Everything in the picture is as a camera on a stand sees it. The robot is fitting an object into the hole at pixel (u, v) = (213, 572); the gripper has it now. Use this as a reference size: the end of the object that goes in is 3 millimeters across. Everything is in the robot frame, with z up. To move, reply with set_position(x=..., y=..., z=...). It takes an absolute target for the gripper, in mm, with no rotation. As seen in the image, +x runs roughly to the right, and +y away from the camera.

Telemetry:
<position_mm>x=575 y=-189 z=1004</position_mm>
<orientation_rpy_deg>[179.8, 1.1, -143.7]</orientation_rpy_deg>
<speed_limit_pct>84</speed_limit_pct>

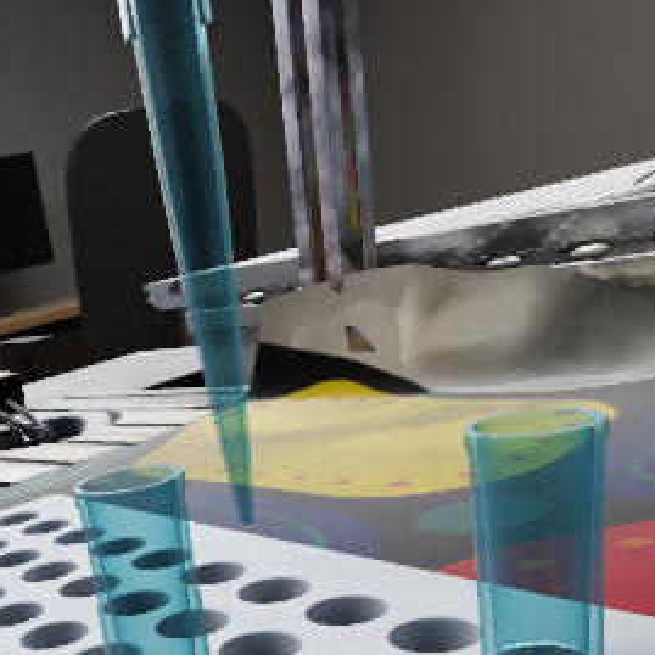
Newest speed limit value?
84%
